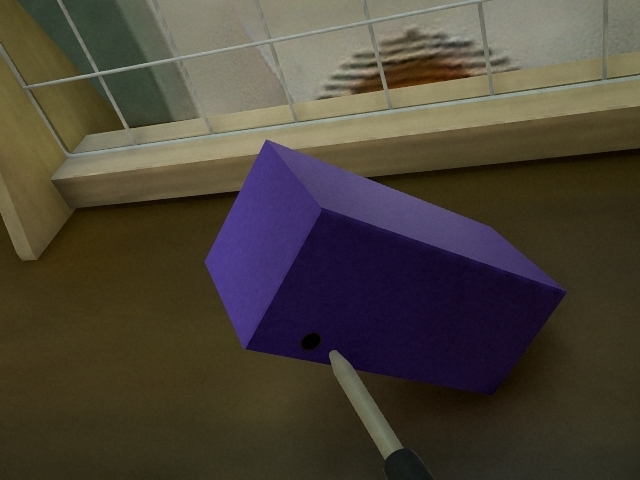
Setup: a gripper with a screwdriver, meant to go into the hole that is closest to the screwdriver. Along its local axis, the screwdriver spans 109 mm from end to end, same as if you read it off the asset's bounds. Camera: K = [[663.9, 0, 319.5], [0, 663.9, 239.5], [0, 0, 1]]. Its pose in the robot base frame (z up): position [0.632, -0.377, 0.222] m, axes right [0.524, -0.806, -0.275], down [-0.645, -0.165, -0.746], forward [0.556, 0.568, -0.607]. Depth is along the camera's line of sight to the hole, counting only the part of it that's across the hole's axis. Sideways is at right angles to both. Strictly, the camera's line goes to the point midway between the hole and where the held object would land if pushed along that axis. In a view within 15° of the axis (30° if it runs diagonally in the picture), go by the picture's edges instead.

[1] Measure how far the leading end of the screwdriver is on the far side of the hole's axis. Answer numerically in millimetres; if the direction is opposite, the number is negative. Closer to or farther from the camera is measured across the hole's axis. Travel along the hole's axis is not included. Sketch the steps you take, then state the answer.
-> Leading end at x=333, y=353, hole at x=311, y=341
Gap along the axis ≈ 9.6 mm
Pushed straight in, it lands at x=319, y=330
Its miss has a component of 5.3 px closer to the camera
Scale that way ≈ 2.68 px/mm
Offset = 5.3 / 2.68 = 2.0 mm
Final answer: -2.0

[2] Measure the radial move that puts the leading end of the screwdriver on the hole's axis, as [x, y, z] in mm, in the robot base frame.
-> [-2.6, 1.8, -2.3]

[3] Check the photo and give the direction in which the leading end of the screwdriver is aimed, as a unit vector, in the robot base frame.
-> [0.56, 0.83, 0.04]

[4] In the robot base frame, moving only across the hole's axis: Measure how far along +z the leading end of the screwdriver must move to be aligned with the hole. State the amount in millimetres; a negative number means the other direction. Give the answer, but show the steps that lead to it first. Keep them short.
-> Move right ≈ -3.3 mm, along [0.82, -0.56, 0.10]
Move farther from the camera ≈ 2.0 mm, along [0.08, -0.05, -1.00]
z: -3.3 × 0.1 + 2.0 × -1.0 = -2.3 mm
Final answer: -2.3

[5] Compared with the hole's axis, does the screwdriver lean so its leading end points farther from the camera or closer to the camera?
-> Closer

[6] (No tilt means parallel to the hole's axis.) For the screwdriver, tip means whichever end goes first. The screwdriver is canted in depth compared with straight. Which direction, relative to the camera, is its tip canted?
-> Toward the camera
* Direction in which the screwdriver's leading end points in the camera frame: [-0.38, -0.53, 0.76]
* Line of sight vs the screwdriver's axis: 49°
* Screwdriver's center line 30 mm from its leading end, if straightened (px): x=386, y=441
